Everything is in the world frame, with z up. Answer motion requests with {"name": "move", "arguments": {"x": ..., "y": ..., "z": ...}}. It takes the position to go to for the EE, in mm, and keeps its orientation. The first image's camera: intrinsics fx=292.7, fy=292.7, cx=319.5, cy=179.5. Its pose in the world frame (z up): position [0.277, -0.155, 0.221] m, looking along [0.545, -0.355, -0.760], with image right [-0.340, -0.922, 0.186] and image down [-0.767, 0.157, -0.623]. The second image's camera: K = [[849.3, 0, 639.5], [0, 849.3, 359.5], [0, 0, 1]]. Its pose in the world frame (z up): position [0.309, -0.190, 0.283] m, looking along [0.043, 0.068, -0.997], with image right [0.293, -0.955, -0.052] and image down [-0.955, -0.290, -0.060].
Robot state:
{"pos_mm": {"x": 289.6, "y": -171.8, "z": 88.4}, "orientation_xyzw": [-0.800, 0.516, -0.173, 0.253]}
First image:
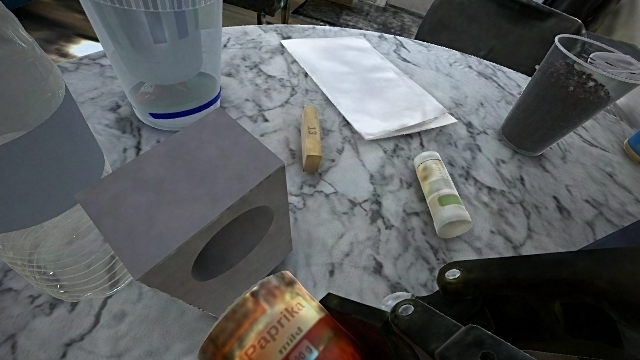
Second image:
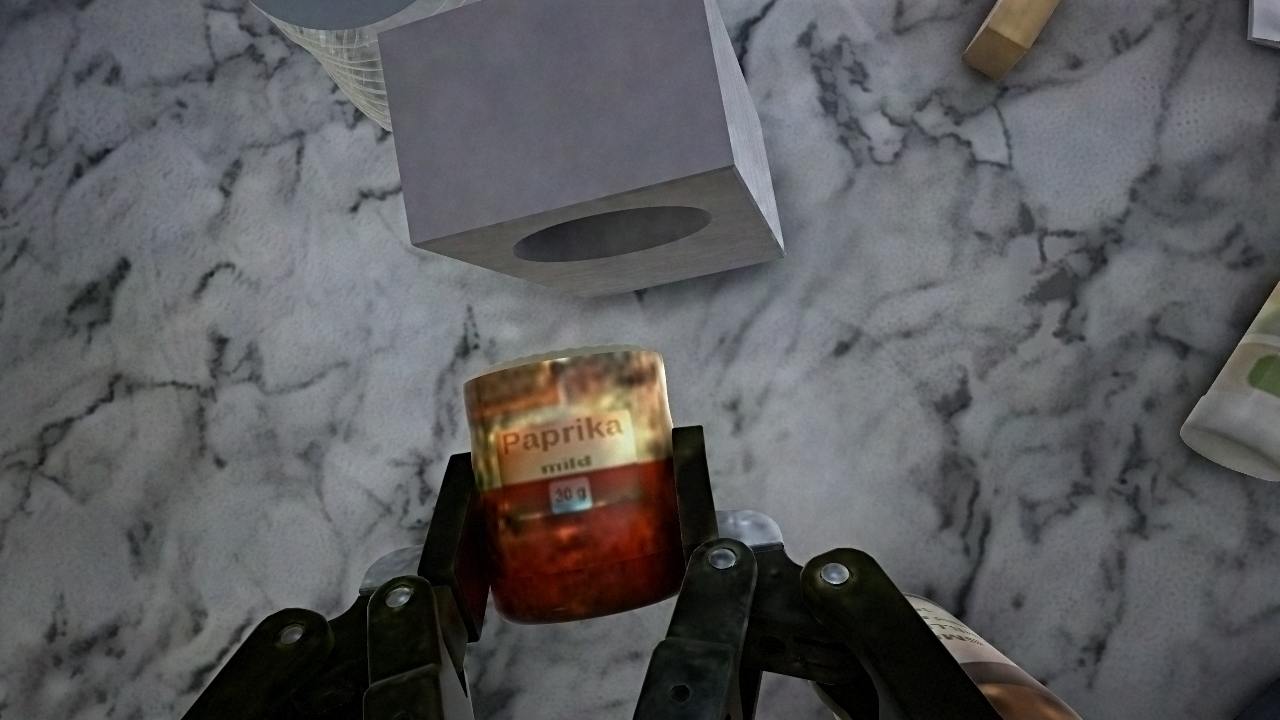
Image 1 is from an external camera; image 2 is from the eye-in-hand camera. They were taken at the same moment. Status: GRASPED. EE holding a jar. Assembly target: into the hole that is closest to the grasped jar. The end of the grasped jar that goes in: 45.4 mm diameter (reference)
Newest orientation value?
[-0.800, 0.516, -0.173, 0.253]
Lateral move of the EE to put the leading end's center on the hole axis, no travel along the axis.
{"name": "move", "arguments": {"x": 297.0, "y": -186.2, "z": 86.2}}
